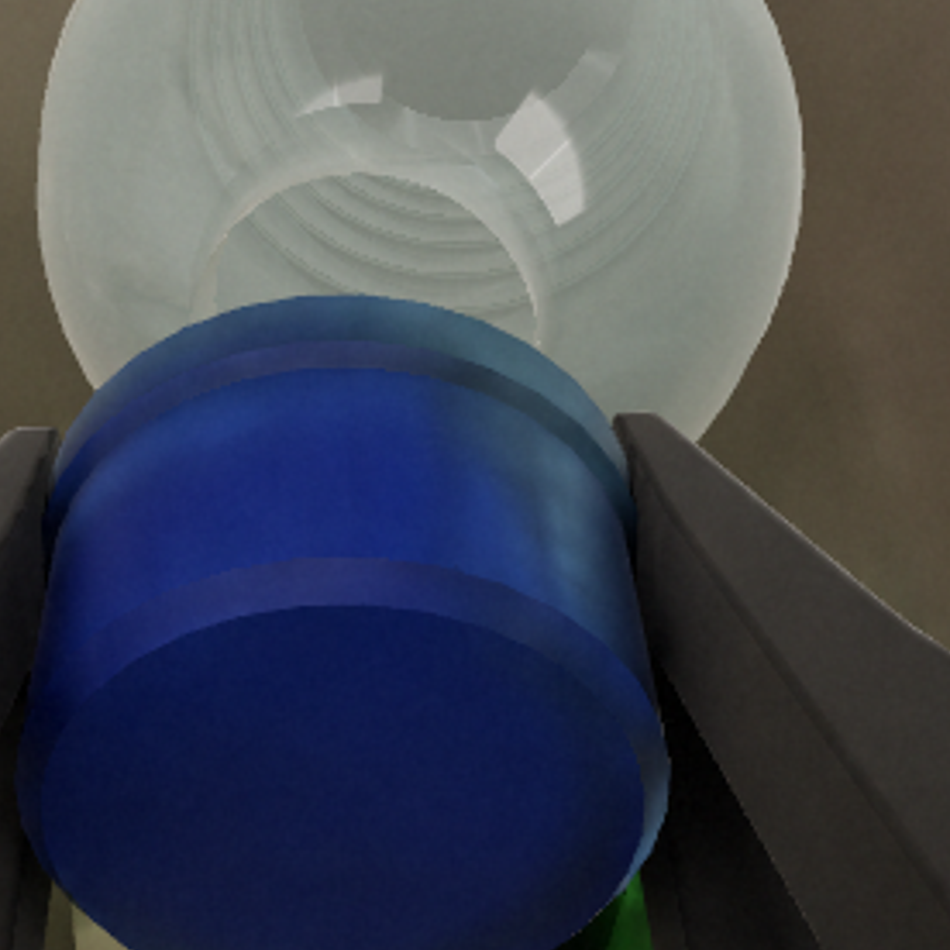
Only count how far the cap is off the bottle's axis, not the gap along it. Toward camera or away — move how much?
3.6 mm toward the camera.

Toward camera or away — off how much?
3.6 mm away from the camera.

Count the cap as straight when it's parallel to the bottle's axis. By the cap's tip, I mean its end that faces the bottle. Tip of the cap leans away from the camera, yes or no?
No

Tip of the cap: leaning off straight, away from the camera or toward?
Toward

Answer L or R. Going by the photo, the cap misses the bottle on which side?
R

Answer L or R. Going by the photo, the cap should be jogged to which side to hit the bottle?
L

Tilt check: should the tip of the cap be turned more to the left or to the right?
right
